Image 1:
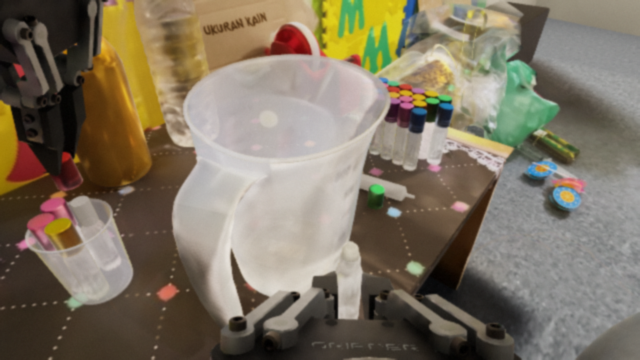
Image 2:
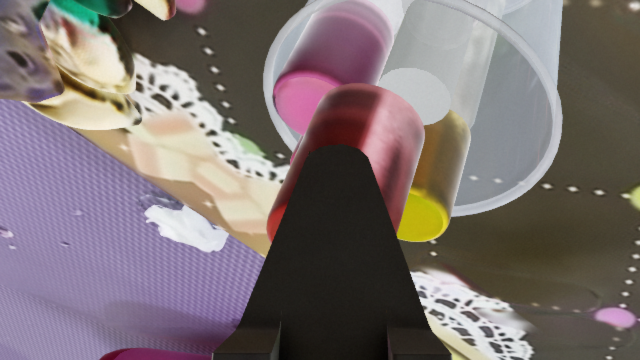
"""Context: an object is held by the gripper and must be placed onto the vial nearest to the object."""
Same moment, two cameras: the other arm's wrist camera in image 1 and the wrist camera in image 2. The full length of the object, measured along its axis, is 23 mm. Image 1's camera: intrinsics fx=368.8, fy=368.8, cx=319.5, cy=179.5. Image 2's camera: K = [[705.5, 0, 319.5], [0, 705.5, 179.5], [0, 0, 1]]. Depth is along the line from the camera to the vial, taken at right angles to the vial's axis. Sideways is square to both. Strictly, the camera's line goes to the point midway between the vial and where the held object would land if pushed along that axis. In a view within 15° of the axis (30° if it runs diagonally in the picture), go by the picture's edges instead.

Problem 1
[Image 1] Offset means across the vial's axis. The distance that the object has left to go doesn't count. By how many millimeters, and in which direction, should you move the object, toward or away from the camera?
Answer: 6.1 mm toward the camera
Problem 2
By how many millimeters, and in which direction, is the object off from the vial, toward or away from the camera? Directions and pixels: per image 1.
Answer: 6.1 mm away from the camera
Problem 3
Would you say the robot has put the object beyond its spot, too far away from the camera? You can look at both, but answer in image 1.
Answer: Yes
